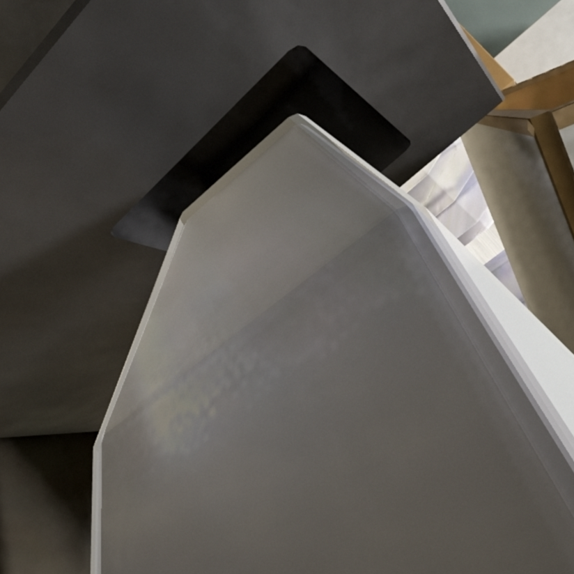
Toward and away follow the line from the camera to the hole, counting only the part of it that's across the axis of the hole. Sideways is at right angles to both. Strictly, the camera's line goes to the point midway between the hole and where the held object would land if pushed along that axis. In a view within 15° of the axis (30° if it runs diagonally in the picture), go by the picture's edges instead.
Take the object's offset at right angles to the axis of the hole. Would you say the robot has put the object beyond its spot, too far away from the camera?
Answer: Yes
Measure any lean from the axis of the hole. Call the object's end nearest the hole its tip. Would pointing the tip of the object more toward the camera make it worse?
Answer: No
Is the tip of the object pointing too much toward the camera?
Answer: No
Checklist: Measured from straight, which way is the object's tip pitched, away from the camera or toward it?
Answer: The tip is pitched 21° away from the camera.
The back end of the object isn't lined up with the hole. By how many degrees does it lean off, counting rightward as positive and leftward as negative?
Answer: -8°
